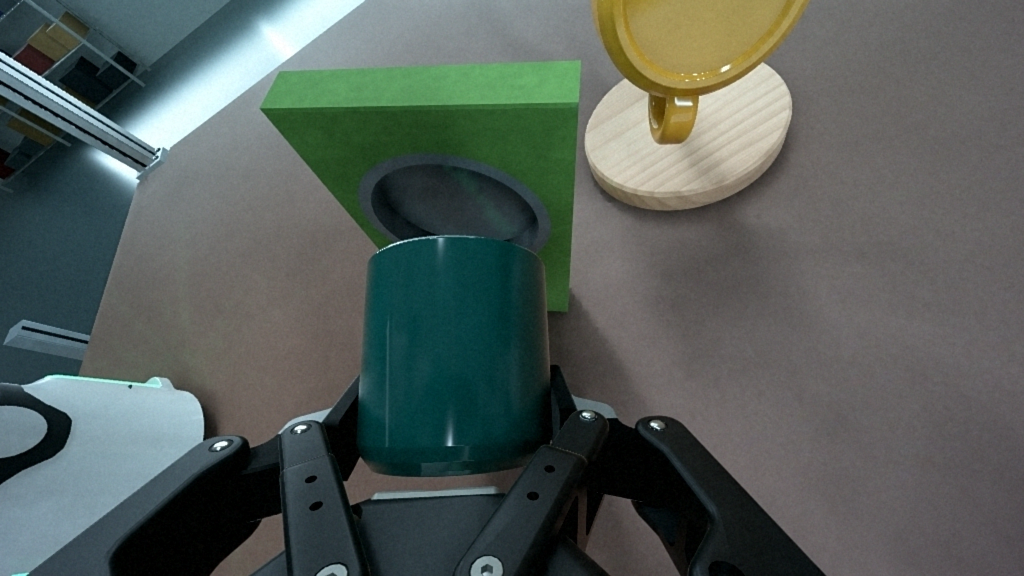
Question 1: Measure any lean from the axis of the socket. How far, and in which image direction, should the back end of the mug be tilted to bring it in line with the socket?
10° to the left
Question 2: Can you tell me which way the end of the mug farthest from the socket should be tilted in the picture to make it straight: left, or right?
Left
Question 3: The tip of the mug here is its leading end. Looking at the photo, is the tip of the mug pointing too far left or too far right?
It's pointing too far left.
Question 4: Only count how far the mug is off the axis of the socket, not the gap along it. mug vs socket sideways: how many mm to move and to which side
5 mm, left
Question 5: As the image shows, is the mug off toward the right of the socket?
Yes
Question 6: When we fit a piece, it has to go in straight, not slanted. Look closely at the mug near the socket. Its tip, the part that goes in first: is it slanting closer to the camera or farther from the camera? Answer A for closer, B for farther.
A
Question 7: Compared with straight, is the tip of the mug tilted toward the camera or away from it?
The tip is tilted 5° toward the camera.
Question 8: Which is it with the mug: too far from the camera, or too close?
Too close to the camera, 6 mm.
